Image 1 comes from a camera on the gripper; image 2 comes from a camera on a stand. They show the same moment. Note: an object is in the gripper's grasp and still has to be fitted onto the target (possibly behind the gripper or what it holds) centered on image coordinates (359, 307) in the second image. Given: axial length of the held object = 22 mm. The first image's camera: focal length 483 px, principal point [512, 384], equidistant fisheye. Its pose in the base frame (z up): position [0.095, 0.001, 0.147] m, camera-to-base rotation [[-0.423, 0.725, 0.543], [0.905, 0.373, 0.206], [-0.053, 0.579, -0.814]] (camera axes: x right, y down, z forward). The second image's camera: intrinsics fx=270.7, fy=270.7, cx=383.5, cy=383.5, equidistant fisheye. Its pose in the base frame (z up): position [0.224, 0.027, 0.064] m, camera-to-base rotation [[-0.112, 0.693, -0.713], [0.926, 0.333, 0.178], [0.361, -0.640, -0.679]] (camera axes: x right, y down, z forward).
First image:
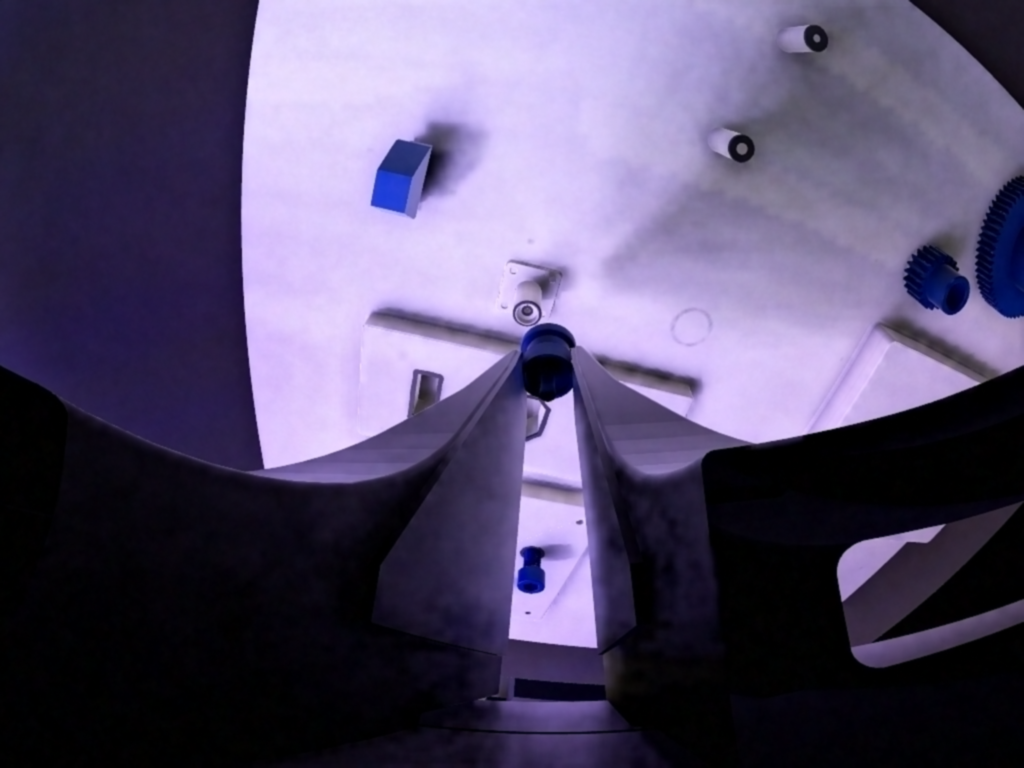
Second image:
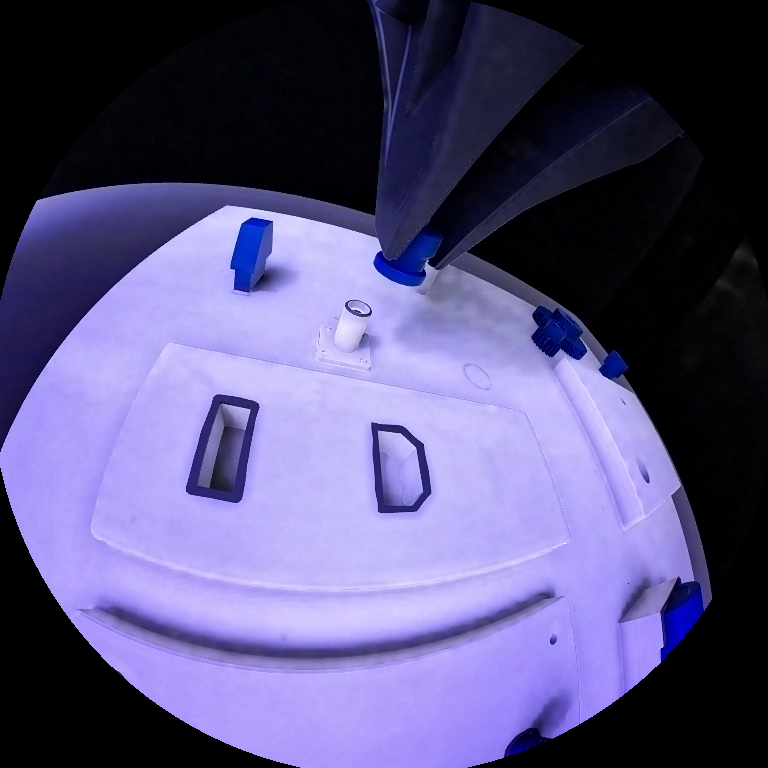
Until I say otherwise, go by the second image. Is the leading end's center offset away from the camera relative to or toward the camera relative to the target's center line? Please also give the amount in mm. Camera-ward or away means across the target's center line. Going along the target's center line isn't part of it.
Away, 1.1 mm
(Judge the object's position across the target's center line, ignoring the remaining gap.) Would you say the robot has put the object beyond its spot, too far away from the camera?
Yes
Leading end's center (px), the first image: [548, 346]
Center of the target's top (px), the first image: [527, 314]
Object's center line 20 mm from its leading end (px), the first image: [549, 392]
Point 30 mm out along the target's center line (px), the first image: [523, 372]
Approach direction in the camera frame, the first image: [0.05, -0.58, 0.81]
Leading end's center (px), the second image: [397, 272]
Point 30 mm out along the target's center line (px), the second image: [398, 212]
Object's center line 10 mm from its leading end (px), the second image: [412, 241]
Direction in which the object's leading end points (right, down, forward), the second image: [-0.36, 0.62, 0.69]
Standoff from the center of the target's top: 14.3 mm
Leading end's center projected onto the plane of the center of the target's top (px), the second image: [379, 313]
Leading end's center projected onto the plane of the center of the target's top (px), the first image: [548, 320]
